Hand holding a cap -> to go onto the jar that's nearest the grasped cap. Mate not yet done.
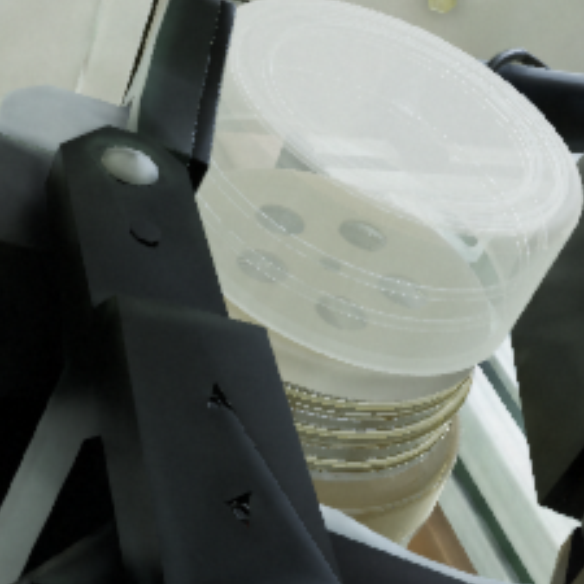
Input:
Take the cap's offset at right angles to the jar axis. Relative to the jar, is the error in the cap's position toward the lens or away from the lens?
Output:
Toward the lens
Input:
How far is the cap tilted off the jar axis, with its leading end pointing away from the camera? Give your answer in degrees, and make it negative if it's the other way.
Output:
0
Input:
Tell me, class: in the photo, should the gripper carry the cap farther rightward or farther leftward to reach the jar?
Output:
It should carry it farther rightward.
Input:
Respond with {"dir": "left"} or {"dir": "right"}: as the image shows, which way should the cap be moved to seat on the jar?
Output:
{"dir": "right"}
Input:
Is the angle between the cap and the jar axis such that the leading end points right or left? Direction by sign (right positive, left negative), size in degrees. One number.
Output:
-6
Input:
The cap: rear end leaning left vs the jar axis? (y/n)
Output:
no
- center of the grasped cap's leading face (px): (334, 234)
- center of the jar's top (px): (330, 262)
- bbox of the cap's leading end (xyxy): [151, 114, 510, 375]
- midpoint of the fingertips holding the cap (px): (377, 132)
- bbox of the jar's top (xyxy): [165, 163, 492, 378]
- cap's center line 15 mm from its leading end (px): (391, 129)
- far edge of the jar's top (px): (360, 183)
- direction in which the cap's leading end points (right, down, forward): [-0.38, 0.79, 0.48]
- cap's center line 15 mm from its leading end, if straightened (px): (377, 123)
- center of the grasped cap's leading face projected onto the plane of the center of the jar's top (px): (322, 267)
